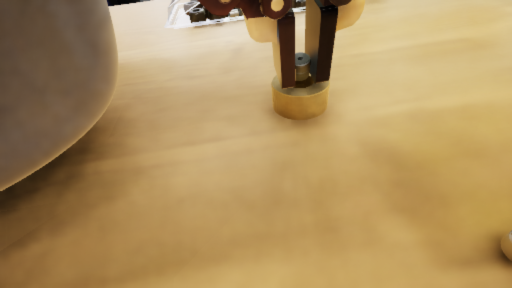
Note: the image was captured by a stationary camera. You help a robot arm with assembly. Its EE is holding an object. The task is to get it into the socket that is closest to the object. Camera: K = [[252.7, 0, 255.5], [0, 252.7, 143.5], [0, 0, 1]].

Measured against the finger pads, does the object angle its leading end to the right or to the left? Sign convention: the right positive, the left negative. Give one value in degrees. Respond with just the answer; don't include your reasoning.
0
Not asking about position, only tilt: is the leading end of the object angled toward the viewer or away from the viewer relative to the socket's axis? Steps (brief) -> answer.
If it were straight, the object would be seen about 63° from end-on
It's seen about 46° from end-on
Its back end leans 63 - 46 = 17° toward the viewer, so its leading end points away from the viewer
Answer: Away
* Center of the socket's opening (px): (300, 80)
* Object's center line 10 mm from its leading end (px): (300, 59)
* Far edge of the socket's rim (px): (300, 74)
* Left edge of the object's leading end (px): (289, 74)
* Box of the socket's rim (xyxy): [286, 74, 314, 88]
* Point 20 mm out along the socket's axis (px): (301, 44)
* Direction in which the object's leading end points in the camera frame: [0.10, 0.50, 0.86]
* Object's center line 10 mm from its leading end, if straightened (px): (299, 55)
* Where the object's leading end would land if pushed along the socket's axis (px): (299, 81)
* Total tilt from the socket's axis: 18°
